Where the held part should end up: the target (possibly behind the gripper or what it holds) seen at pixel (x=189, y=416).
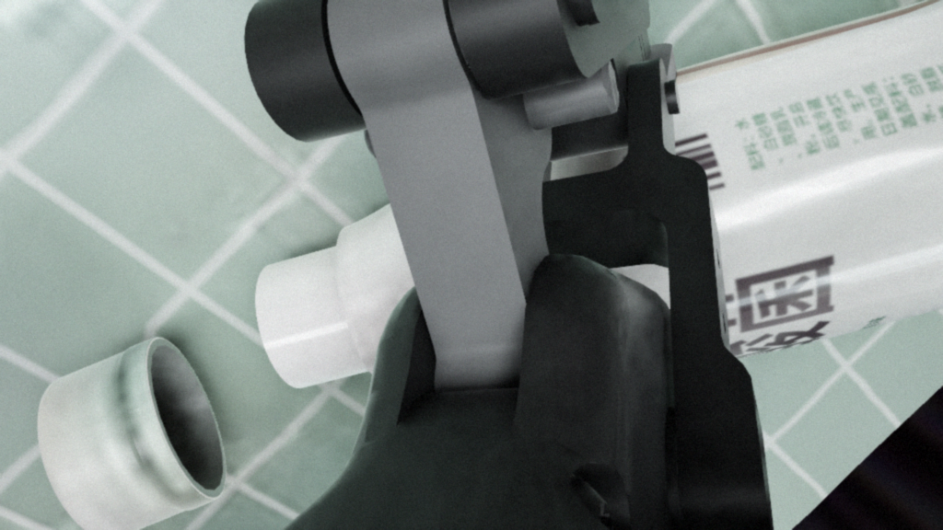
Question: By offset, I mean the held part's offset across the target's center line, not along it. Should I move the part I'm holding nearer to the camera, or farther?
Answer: I should move it nearer.
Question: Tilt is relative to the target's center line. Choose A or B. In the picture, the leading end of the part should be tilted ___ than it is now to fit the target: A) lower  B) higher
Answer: A
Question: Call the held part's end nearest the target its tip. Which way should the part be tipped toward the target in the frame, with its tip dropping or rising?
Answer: dropping
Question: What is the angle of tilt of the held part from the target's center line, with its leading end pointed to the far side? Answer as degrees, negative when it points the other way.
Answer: 16
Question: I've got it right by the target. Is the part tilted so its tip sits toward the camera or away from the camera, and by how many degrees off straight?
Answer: Tip away from the camera, 16°
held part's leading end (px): (287, 325)
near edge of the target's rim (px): (164, 429)
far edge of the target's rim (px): (208, 405)
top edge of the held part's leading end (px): (271, 264)
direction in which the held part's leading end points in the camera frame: [-0.96, 0.26, 0.14]
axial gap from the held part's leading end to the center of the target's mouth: 25.6 mm
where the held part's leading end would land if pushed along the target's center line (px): (182, 367)
